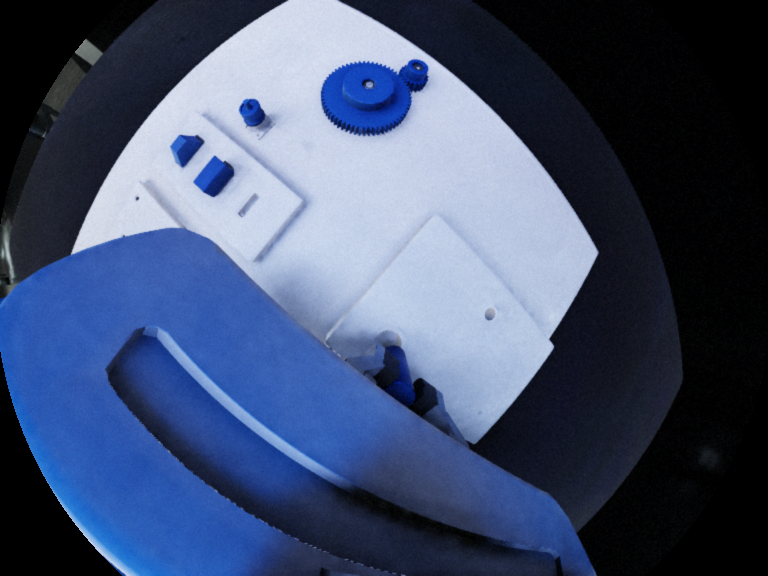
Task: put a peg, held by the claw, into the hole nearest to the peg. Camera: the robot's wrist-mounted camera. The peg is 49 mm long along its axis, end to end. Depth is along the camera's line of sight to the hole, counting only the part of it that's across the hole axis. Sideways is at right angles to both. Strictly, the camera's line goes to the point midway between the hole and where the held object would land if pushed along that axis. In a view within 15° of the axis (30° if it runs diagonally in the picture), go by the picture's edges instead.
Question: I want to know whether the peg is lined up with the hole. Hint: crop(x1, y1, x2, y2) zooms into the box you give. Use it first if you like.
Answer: crop(350, 310, 450, 410)
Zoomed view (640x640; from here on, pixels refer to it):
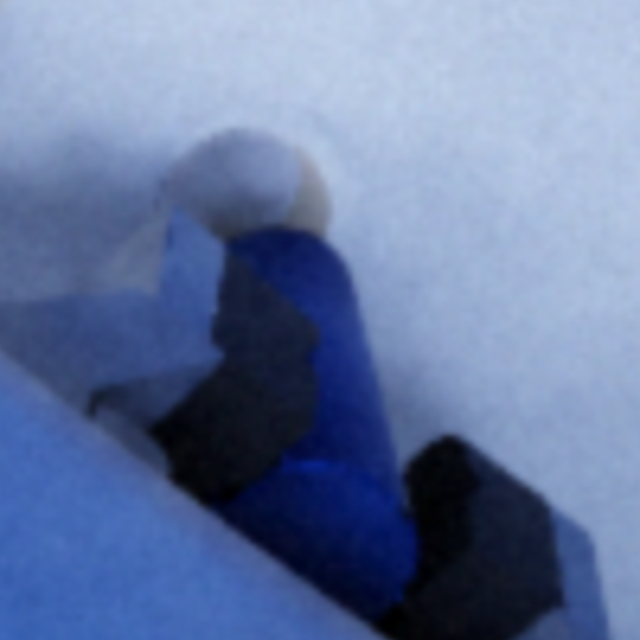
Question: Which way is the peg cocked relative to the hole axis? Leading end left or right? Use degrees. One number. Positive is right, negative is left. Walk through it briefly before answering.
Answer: Leading end at [274, 299]
30 mm back along its center line: [292, 438]
If it were straight, that would be at [350, 427]
The difference has a component of 55.1 px left
At about 12.4 px/mm, that's 55.1 / 12.4 = 4.4 mm
Its rear end leans asin(4.4 / 30) = 8° that way, so its leading end points right
Final answer: +8
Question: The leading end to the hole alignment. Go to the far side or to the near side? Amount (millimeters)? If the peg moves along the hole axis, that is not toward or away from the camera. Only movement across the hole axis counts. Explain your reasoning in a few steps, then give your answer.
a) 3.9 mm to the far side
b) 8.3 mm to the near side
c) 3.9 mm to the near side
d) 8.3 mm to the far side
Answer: Leading end at [274, 299], hole at [243, 215]
Gap along the axis ≈ 2.6 mm
Pushed straight in, it lands at [269, 290]
Its miss has a component of 78.0 px to the far side
Scale that way ≈ 9.44 px/mm
Offset = 78.0 / 9.44 = 8.3 mm
Final answer: b
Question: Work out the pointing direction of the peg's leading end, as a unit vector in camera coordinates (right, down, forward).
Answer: [-0.02, -0.13, 0.99]
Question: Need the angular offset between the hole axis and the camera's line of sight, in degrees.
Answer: 21
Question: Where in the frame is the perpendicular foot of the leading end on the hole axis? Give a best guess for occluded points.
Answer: [248, 223]
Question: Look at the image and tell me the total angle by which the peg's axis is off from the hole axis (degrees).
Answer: 9
